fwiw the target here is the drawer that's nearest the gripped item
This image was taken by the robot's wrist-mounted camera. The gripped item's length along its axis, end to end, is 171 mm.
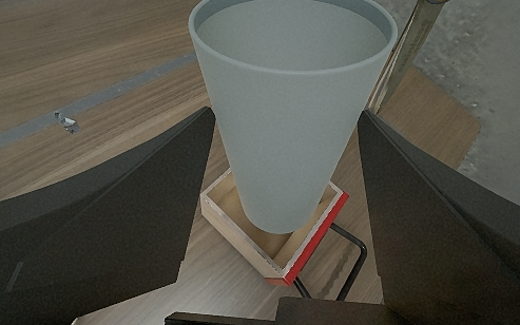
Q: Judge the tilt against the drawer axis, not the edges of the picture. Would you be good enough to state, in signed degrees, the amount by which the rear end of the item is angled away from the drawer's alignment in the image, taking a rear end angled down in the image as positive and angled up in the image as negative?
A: -11°
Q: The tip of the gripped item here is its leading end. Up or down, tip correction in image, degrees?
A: Up 11°
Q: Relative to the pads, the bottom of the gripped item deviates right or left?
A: left
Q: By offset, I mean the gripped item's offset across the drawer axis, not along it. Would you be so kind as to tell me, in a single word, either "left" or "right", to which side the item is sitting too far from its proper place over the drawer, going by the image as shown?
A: left
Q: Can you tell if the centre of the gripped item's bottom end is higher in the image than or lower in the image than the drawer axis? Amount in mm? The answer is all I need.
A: 10.6 mm lower
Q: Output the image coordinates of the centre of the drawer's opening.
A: (276, 193)
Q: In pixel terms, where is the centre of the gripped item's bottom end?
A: (278, 197)
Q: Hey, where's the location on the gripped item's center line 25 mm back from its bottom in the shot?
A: (279, 183)
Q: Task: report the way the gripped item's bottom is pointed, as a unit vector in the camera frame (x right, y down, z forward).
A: [-0.02, 0.65, 0.76]
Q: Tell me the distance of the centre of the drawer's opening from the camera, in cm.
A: 26.7 cm
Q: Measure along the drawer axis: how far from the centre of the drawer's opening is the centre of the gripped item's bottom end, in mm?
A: Unclear from this far: probably 14 to 42 mm. A closer look would help.
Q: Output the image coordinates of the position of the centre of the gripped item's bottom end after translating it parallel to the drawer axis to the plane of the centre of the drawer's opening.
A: (273, 203)
